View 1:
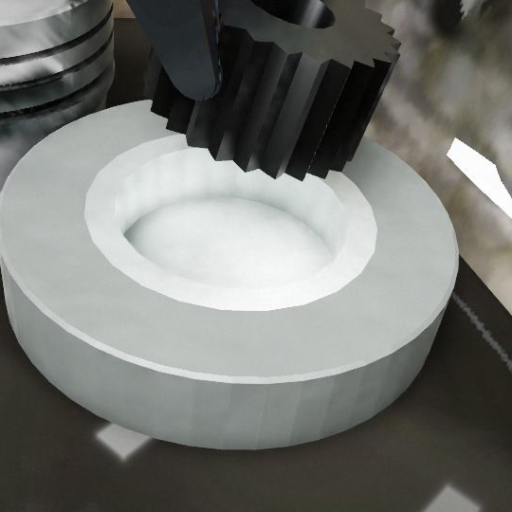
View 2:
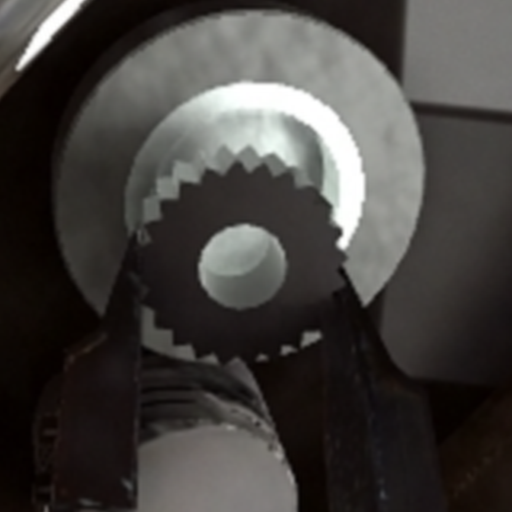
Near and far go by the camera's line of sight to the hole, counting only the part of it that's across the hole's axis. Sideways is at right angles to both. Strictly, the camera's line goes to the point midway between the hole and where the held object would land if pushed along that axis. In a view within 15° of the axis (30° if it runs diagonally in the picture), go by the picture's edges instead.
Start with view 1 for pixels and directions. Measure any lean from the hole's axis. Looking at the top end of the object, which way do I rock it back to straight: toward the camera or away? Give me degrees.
Toward the camera, 3°
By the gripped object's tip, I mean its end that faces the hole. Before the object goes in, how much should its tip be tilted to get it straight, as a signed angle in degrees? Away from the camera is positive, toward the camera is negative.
+3°
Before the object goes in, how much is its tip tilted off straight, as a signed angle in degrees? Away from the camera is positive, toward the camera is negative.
-3°
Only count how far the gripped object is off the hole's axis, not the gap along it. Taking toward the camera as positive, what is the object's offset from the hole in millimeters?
-7.2 mm
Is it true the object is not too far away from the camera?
No
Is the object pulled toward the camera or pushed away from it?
pushed
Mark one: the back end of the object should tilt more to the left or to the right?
left
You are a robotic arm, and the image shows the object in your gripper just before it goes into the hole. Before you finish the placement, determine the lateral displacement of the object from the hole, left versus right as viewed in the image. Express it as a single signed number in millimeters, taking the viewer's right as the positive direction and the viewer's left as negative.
+1.1 mm
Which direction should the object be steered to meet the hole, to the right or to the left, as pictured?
It should be steered to the left.
